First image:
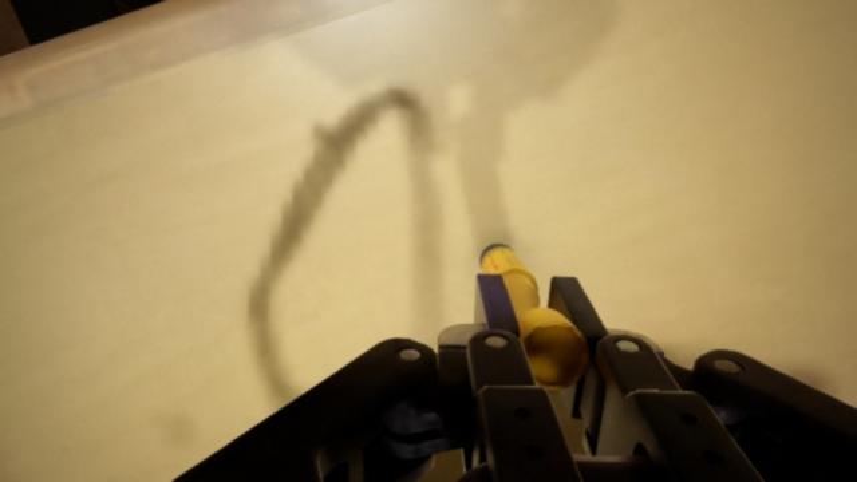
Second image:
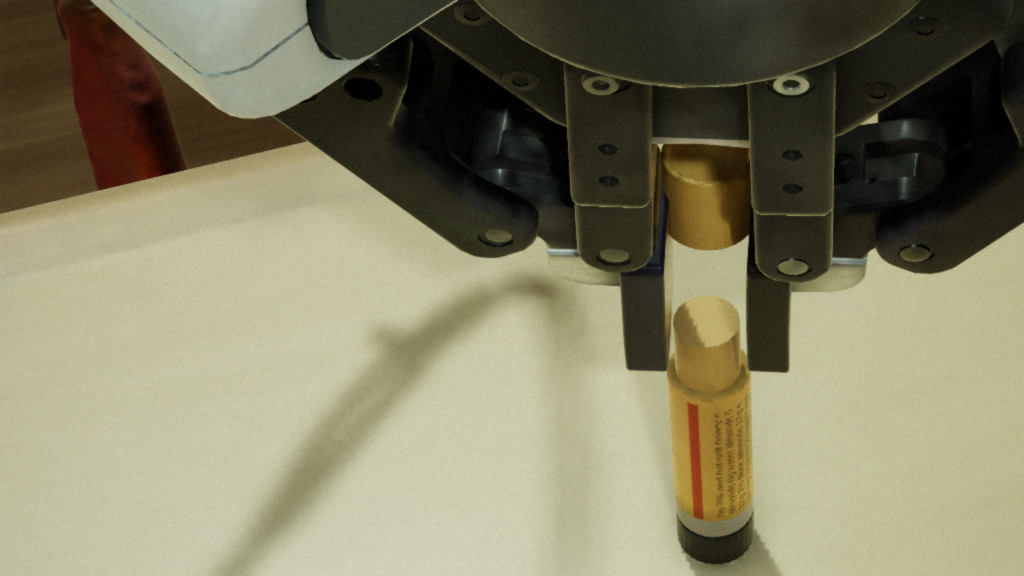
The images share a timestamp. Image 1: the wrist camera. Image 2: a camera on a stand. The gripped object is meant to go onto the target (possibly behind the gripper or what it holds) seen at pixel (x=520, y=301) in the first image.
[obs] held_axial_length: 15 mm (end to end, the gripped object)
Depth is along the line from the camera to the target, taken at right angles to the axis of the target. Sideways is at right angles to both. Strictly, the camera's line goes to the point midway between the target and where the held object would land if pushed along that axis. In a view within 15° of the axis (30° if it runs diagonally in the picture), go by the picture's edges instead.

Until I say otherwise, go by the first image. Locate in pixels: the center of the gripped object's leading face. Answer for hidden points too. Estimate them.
(541, 338)

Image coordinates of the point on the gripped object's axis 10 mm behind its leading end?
(549, 349)

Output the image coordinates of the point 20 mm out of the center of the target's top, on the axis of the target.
(530, 321)

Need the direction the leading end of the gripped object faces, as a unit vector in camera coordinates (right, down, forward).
[-0.01, -0.09, 1.00]

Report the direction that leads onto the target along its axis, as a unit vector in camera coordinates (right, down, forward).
[0.02, -0.15, 0.99]

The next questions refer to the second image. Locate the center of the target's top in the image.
(706, 321)

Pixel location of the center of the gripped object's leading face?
(708, 218)

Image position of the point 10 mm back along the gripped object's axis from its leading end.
(708, 175)

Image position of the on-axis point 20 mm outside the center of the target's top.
(702, 245)

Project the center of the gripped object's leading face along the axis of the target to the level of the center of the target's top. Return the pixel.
(713, 328)

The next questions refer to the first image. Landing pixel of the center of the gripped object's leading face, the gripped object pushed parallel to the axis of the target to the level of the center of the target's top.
(524, 307)

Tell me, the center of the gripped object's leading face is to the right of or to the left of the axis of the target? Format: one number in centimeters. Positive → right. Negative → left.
0.0

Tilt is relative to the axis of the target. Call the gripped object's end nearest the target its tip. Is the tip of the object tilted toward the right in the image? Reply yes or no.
no

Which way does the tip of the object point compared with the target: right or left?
Left

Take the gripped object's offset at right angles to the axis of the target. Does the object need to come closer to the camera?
Yes.
